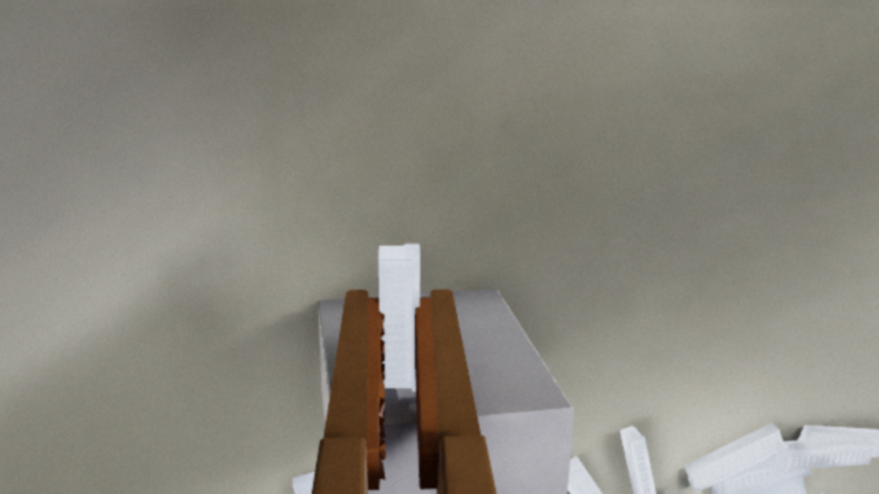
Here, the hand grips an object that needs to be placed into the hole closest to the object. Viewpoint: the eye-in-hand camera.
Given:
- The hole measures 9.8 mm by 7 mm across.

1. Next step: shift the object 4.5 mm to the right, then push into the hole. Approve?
No. Tilt the object's tail end 7 degrees away from the viewer, pivoting on its leading end. Roll it 9 degrees anticlockwise, as seen from its tail end. Then make that move, and guide it straight in.
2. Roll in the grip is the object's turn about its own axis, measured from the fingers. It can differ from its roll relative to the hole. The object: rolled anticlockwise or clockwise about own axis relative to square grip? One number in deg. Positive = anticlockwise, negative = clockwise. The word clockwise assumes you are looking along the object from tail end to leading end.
-1
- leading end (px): (399, 384)
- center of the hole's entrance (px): (421, 393)
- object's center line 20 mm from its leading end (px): (399, 300)
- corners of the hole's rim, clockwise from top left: (395, 387), (442, 383), (448, 400), (400, 405)
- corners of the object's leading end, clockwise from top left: (381, 377), (418, 377), (418, 391), (380, 392)
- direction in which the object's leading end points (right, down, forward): [-0.02, 0.88, 0.47]
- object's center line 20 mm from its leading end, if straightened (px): (399, 294)
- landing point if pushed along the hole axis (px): (399, 393)
